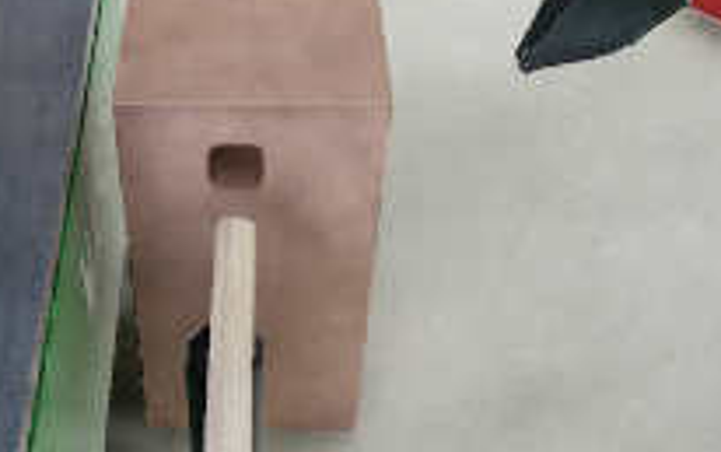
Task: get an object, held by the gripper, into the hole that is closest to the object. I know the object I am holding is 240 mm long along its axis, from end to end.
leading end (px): x=235, y=231
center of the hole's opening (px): x=235, y=166
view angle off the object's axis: 39 degrees
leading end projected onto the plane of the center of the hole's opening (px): x=237, y=172
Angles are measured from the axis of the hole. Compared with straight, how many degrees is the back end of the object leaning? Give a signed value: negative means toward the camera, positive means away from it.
-6°
